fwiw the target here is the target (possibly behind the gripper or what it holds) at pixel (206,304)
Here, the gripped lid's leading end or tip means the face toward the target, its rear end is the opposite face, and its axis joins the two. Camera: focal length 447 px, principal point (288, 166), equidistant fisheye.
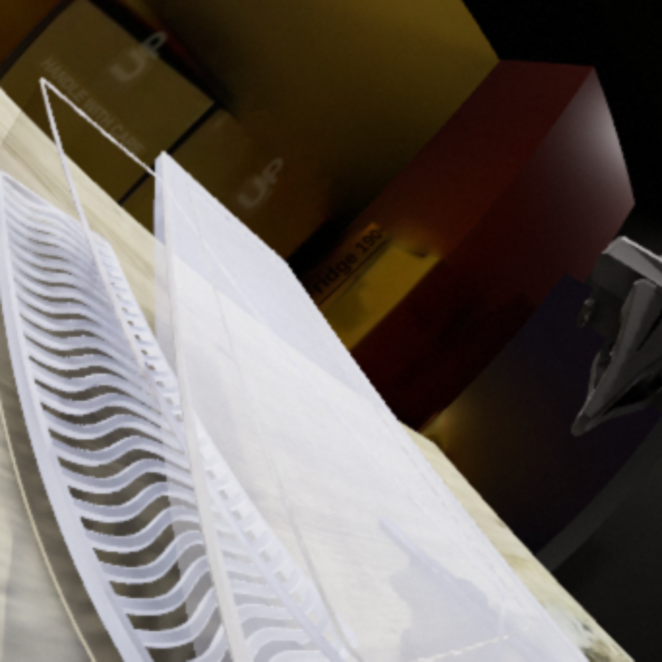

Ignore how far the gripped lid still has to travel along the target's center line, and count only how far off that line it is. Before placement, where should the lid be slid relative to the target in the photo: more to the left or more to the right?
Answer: It should be slid more to the left.

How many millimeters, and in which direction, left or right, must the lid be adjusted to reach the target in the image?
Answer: 27.8 mm, left

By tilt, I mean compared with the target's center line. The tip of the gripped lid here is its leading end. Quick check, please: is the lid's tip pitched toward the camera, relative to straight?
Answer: No

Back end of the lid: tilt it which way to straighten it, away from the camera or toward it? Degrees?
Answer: Away from the camera, 1.6°
